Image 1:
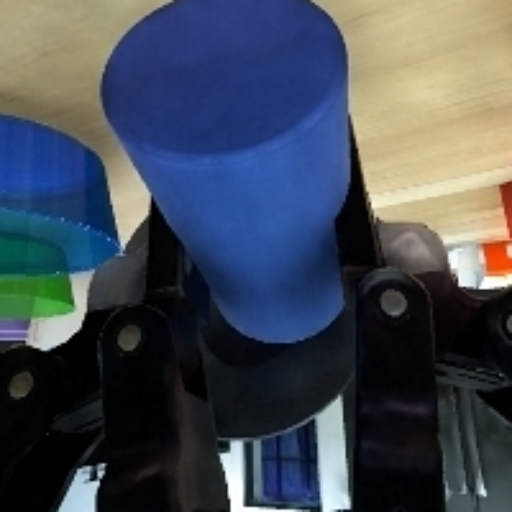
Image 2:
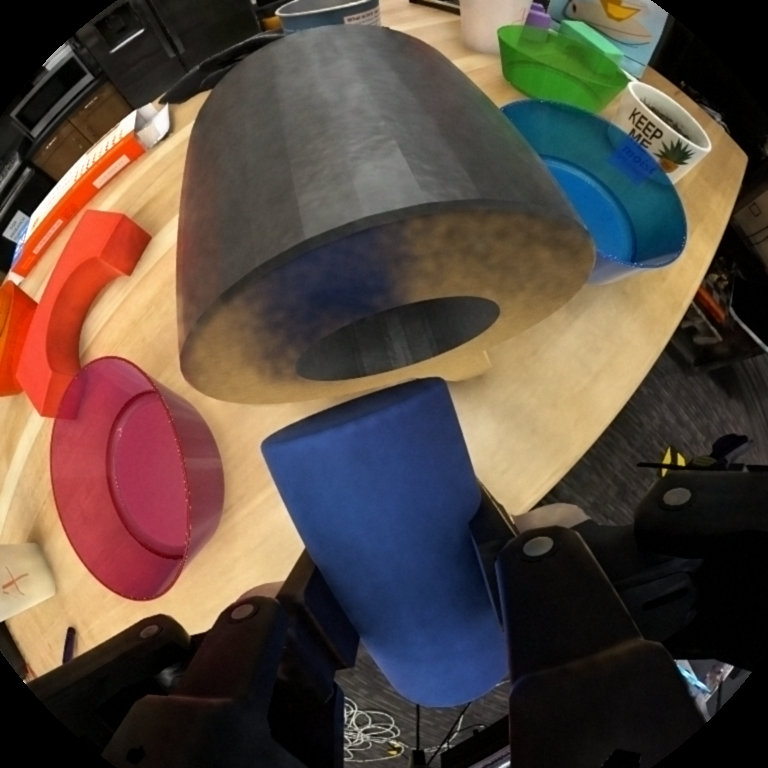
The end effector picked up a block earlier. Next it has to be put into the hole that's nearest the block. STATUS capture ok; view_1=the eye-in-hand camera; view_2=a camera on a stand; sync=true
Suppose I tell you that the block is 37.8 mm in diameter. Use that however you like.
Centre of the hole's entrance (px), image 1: [240, 295]
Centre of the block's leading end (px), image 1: [282, 276]
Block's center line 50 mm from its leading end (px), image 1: [250, 166]
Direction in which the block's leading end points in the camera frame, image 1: [0.12, 0.54, 0.84]
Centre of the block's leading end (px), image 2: [350, 407]
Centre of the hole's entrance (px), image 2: [400, 346]
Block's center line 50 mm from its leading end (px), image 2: [426, 598]
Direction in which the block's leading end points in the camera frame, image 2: [-0.33, -0.94, -0.06]
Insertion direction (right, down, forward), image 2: [-0.27, -0.95, 0.17]
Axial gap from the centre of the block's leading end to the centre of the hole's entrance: 7.8 mm
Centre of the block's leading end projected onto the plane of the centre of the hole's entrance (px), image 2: [340, 369]
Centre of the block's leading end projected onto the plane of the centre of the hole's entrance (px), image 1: [283, 281]
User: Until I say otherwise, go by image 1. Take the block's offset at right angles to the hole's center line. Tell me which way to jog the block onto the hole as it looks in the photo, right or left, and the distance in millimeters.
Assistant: Left, 12.3 millimeters
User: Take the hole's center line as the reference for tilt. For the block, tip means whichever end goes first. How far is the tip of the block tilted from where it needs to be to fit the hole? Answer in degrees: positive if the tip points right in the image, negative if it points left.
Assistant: +4°
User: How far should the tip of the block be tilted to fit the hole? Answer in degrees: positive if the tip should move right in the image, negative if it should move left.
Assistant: -4°
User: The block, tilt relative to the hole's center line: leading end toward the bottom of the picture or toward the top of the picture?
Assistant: Down
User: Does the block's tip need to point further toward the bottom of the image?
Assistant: No
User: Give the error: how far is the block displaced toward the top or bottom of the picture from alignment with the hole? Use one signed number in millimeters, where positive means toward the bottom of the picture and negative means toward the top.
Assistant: -3.8 mm
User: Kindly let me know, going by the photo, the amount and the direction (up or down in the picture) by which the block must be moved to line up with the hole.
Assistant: Down, 3.8 mm
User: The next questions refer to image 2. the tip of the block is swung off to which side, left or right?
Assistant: left
